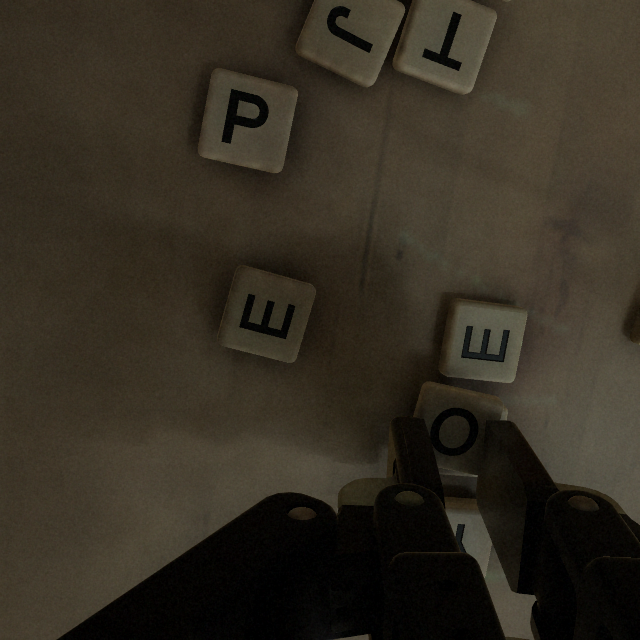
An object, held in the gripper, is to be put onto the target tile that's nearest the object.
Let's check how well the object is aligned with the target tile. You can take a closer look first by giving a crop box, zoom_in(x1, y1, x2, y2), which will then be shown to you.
zoom_in(360, 310, 570, 520)
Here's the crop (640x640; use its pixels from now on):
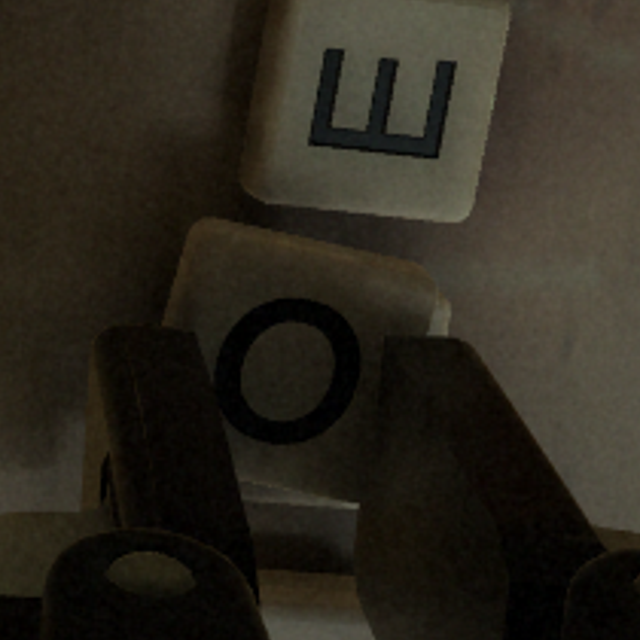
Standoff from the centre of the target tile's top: 7.1 mm

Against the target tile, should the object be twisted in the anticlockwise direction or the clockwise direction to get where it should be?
anticlockwise

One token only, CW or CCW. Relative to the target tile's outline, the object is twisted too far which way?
CW
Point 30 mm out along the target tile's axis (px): (485, 552)
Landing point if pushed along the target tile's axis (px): (248, 323)

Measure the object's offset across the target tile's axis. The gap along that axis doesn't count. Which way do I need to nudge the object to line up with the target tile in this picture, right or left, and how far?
Right, 6.9 mm

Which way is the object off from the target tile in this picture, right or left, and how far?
Left, 6.9 mm

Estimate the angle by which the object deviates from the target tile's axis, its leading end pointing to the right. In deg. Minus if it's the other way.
+7.0

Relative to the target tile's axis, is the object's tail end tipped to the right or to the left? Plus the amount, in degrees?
7.0° left
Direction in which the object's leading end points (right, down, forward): [-0.04, -0.25, 0.97]
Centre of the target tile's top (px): (327, 399)
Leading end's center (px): (278, 351)

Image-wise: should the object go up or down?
Down

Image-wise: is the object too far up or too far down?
Too far up

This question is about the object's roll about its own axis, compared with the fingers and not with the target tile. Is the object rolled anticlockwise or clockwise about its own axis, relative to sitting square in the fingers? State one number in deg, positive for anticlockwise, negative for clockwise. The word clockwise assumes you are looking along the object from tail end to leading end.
-11.4

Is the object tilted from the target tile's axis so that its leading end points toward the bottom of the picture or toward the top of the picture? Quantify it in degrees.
3.8° up

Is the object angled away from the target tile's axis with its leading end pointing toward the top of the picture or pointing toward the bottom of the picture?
Up
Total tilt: 8.0°
